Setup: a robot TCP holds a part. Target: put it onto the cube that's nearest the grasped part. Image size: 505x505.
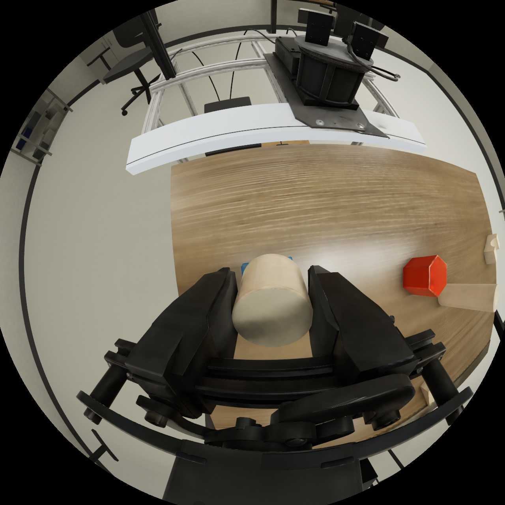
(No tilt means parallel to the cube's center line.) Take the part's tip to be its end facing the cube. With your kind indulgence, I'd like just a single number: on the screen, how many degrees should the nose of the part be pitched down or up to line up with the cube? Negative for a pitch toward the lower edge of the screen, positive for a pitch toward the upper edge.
-26°
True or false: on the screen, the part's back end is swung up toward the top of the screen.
False
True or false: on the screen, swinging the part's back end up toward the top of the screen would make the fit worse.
False
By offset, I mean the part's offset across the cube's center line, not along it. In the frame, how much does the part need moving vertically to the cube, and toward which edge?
2.6 mm, toward the bottom edge
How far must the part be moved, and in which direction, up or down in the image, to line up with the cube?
2.6 mm down
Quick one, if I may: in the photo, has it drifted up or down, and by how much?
Up, 2.6 mm
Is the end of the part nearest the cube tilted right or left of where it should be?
right
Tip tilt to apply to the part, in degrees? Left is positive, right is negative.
+3°
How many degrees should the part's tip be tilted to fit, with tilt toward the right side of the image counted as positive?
-3°
